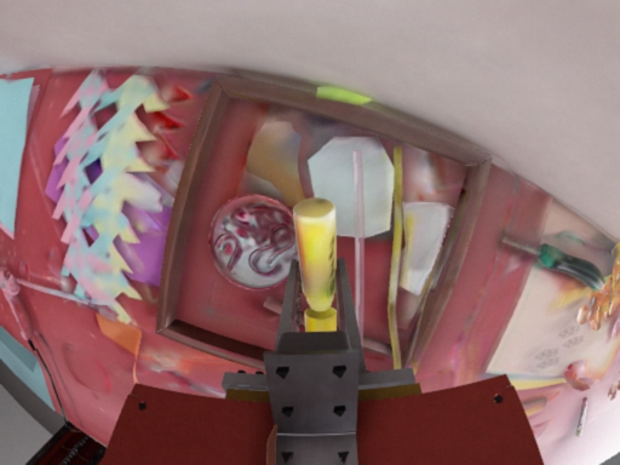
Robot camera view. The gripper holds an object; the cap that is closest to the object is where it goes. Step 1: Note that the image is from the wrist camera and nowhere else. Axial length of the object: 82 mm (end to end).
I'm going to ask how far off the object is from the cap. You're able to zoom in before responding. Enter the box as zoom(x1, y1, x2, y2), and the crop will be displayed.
zoom(240, 210, 400, 370)
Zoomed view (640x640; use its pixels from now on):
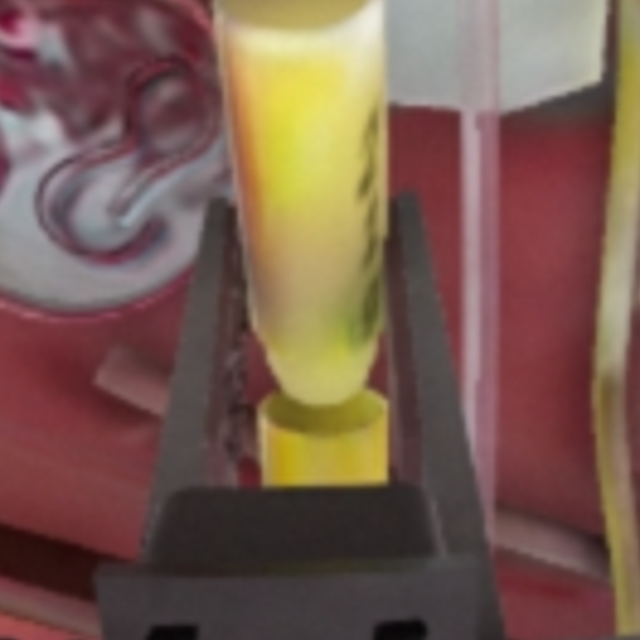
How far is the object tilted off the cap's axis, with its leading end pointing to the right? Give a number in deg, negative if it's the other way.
1
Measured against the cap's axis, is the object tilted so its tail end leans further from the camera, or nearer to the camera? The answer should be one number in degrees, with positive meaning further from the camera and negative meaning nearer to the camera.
-26
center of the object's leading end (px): (322, 370)
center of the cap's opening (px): (323, 408)
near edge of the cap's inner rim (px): (323, 434)
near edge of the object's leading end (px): (324, 405)
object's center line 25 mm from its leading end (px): (316, 278)
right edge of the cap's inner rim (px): (379, 406)
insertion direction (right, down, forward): [0.03, 0.98, 0.17]
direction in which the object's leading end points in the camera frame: [0.07, 0.81, 0.58]
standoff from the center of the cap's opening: 0.73 cm
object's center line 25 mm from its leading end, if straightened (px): (319, 244)
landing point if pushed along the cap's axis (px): (323, 404)
